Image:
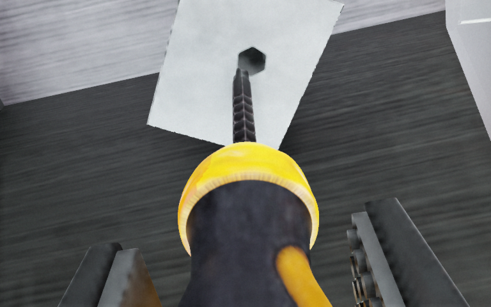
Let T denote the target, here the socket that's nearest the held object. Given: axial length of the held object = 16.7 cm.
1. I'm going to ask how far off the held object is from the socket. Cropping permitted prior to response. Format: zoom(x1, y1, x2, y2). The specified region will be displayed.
zoom(140, 0, 280, 140)
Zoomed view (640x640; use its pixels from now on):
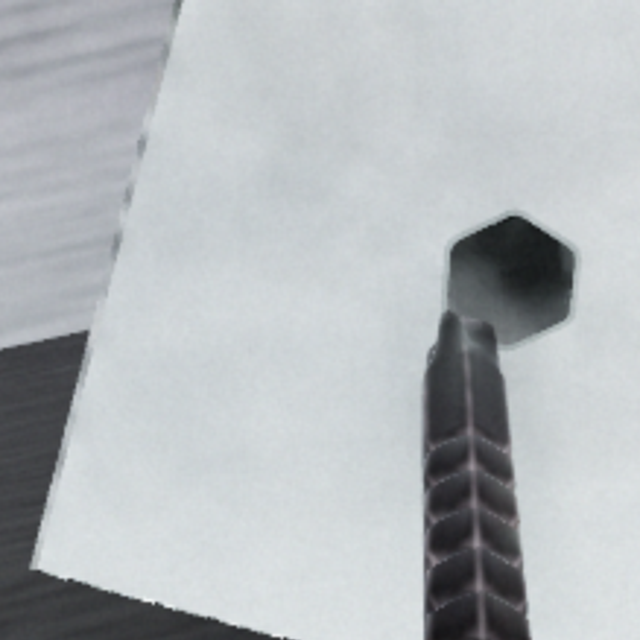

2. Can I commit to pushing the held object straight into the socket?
No. Tilt the held object's back end 3° away from the viewer, pivoting on its leading end. Shift the held object 4.1 mm to the right and 6.7 mm away from the viewer. Then guide it straight in.
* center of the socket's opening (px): (510,281)
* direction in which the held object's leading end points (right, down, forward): [-0.03, -0.52, 0.86]
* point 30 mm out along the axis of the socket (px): (522,448)
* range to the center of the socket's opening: 17.6 cm
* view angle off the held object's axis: 21°
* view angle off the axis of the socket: 23°
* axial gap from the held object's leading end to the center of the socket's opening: 22.6 mm
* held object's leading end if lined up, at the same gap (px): (519,402)
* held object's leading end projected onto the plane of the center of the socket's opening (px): (457,207)
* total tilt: 3°
